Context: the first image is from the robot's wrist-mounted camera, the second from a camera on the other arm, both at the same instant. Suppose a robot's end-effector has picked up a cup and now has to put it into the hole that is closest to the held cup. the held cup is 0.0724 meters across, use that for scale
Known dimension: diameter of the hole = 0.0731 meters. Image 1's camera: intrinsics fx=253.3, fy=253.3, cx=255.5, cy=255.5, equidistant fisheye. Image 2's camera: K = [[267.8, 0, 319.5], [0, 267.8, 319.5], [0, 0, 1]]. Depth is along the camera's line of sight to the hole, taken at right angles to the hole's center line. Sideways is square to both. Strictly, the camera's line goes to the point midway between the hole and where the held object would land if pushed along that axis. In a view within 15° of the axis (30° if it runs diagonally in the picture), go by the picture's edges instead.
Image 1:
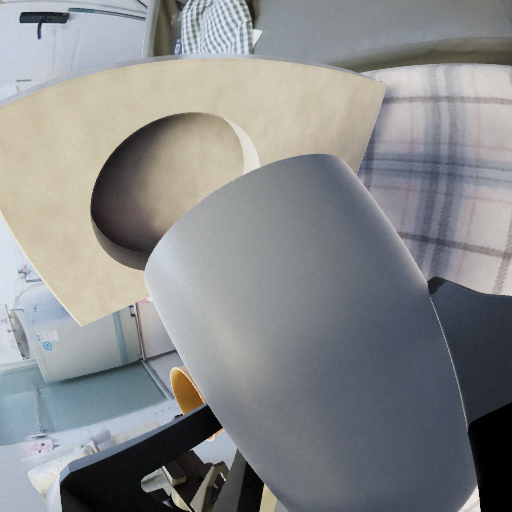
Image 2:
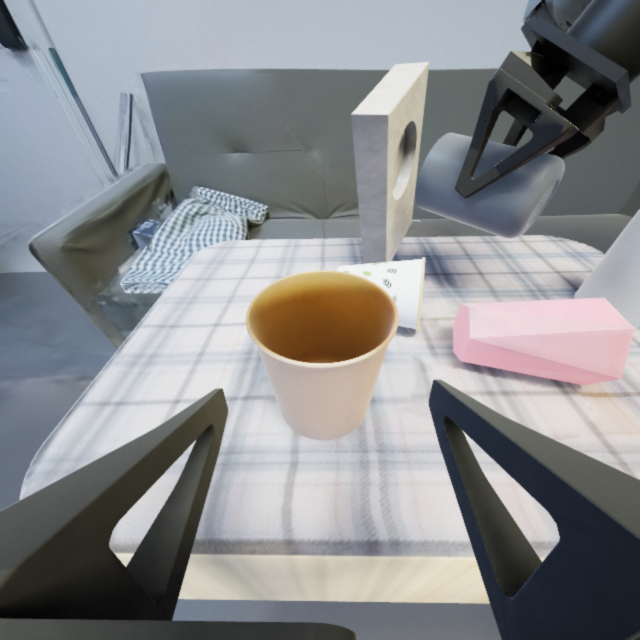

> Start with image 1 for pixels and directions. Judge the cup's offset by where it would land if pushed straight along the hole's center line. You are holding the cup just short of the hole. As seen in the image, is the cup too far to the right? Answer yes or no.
Yes
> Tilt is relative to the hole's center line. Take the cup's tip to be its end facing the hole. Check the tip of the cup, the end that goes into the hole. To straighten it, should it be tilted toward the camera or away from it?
Away from it
